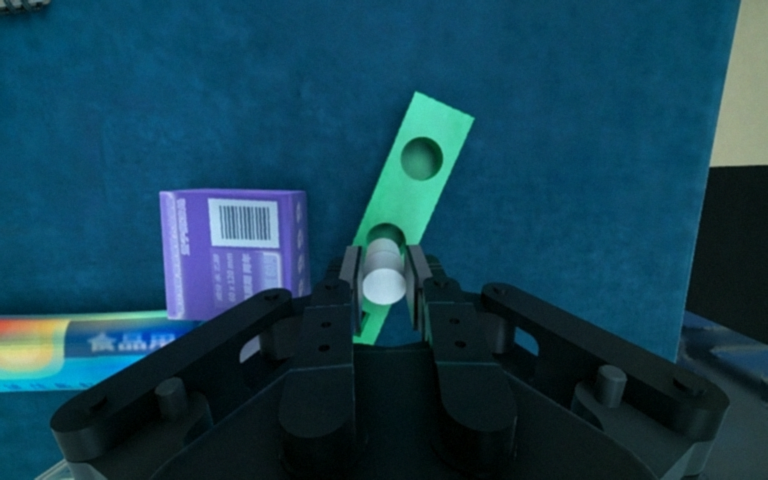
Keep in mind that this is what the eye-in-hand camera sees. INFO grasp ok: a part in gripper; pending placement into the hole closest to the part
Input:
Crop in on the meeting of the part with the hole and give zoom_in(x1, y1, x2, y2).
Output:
zoom_in(330, 180, 440, 290)
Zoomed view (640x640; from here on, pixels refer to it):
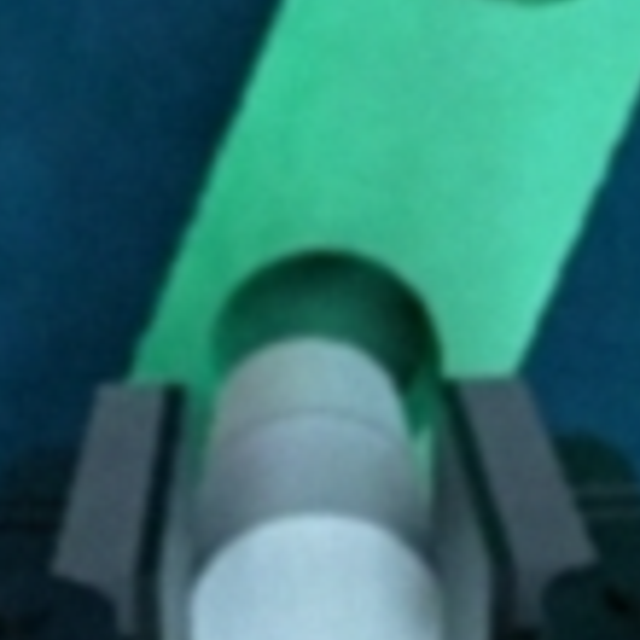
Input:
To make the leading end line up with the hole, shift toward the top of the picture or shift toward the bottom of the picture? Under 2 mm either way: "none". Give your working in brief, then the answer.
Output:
Leading end at (307, 416), hole at (323, 367)
Gap along the axis ≈ 4.9 mm
Pushed straight in, it lands at (306, 405)
Its miss has a component of 37.5 px toward the bottom of the picture
Scale that way ≈ 10.66 px/mm
Offset = 37.5 / 10.66 = 3.5 mm
Answer: up
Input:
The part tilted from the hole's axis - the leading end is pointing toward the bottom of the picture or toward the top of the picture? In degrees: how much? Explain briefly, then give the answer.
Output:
Leading end at (307, 416)
30 mm back along its center line: (316, 627)
If it were straight, that would be at (315, 502)
The difference has a component of 131.3 px toward the bottom of the picture
At about 12.74 px/mm, that's 131.3 / 12.74 = 10.3 mm
Its rear end leans asin(10.3 / 30) = 20° that way, so its leading end points toward the top of the picture
Answer: 20° up
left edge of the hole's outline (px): (204, 368)
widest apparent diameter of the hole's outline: 239 px
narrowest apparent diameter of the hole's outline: 233 px
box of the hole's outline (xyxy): [204, 249, 443, 483]
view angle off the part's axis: 32°
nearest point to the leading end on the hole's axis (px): (325, 378)
